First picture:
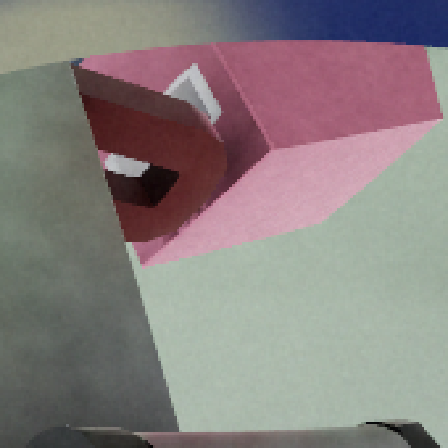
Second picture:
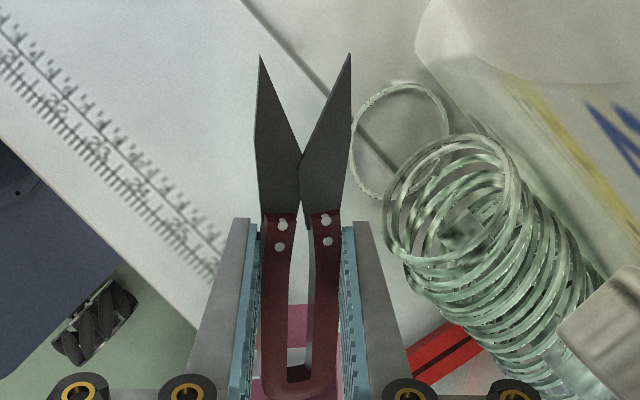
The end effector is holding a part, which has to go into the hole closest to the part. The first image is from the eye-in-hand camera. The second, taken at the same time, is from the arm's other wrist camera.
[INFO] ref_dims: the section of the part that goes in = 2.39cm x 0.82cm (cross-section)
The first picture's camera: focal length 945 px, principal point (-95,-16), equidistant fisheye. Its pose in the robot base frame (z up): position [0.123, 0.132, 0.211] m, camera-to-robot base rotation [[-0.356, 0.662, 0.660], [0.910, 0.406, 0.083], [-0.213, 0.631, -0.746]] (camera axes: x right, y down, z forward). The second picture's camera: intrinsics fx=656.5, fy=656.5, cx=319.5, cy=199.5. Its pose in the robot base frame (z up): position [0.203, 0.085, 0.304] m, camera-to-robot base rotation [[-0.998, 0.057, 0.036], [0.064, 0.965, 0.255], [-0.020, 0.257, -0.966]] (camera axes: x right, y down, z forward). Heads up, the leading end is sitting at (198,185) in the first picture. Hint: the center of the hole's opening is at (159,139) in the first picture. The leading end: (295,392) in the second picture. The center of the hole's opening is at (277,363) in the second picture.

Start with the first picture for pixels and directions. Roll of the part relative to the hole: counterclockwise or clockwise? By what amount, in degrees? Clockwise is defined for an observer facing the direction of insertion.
counterclockwise, 14.6°
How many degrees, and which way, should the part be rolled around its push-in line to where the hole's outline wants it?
14.6° clockwise.
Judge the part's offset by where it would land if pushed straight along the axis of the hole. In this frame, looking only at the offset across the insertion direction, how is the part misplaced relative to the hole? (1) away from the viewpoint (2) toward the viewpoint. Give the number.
2
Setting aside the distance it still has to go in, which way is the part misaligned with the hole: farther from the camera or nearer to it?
Nearer
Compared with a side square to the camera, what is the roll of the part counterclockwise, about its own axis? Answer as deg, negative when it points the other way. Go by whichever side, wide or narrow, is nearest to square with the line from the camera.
-33.8
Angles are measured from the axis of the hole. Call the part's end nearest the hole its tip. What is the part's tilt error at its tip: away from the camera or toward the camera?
The tip is off by 2.3° toward the camera.
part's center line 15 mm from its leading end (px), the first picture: (125,166)
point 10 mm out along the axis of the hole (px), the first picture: (116,144)
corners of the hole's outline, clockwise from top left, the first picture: (187,74), (212,119), (133,199), (112,156)
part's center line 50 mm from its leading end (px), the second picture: (299,266)
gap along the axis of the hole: 4.0 mm
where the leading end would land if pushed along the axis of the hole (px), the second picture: (296,397)
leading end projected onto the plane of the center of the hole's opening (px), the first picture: (215,182)
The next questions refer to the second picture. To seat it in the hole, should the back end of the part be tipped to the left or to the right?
left
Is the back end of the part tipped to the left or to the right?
right
